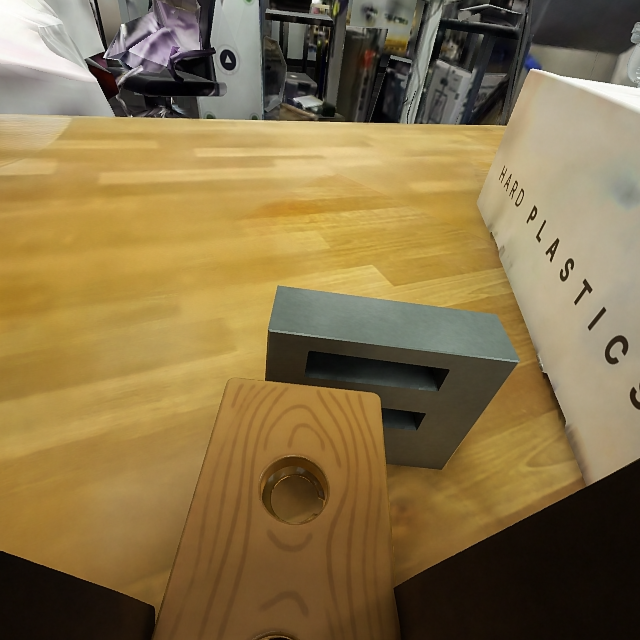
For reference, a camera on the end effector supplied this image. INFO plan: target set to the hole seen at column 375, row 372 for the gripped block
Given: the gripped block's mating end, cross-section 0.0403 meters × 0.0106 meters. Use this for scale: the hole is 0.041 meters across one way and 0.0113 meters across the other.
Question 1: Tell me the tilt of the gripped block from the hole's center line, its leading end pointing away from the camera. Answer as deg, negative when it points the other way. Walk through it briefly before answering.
Leading end at (303, 391)
30 mm back along its center line: (291, 508)
If it were straight, that would be at (292, 505)
The difference has a component of 3.6 px away from the camera
At about 2.08 px/mm, that's 3.6 / 2.08 = 1.7 mm
Its tail end leans asin(1.7 / 30) = 3° that way, so its leading end points towards the camera
So: -3
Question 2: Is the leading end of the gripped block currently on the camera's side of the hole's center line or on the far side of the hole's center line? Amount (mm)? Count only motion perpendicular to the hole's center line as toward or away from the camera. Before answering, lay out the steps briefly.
Leading end at (303, 391), hole at (375, 372)
Gap along the axis ≈ 8.8 mm
Pushed straight in, it lands at (305, 367)
Its miss has a component of 4.8 px towards the camera
Scale that way ≈ 2.31 px/mm
Offset = 4.8 / 2.31 = 2.1 mm
So: Camera's side, 2.1 mm
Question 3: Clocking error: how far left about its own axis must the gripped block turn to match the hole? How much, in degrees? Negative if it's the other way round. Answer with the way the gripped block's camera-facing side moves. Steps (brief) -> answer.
Across its leading end, its midline runs from (230, 384) to (375, 398)
Matched to the hole, that would run from (230, 382) to (374, 400)
So it's rolled about 3° left
So: -3
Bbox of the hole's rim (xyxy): [304, 350, 450, 392]
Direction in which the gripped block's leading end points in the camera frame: [0.05, -0.69, 0.72]
